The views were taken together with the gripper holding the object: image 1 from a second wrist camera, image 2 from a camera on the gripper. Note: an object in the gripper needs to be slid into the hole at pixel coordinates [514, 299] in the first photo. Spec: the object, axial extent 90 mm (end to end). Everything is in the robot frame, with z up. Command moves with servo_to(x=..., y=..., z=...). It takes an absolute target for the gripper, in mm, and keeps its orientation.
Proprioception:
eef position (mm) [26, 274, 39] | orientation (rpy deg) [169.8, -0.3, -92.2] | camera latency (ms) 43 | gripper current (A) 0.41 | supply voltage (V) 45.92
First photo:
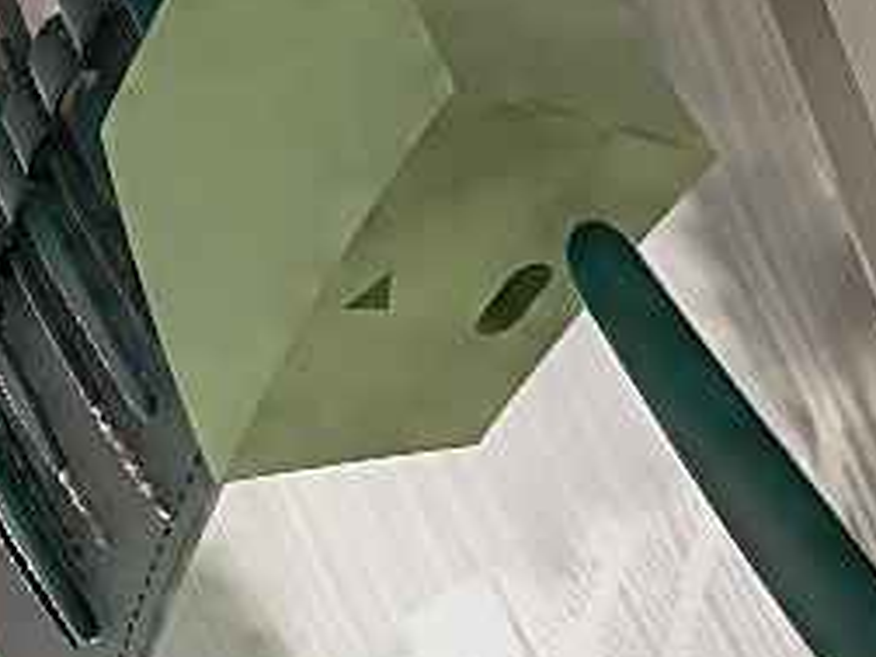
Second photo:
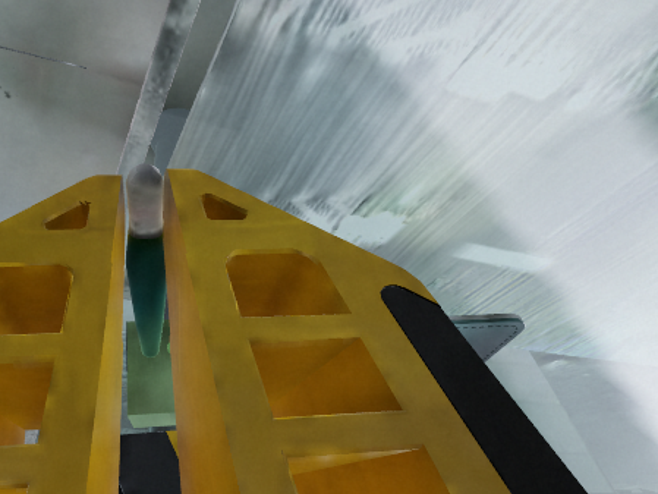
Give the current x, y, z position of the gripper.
[26, 274, 39]
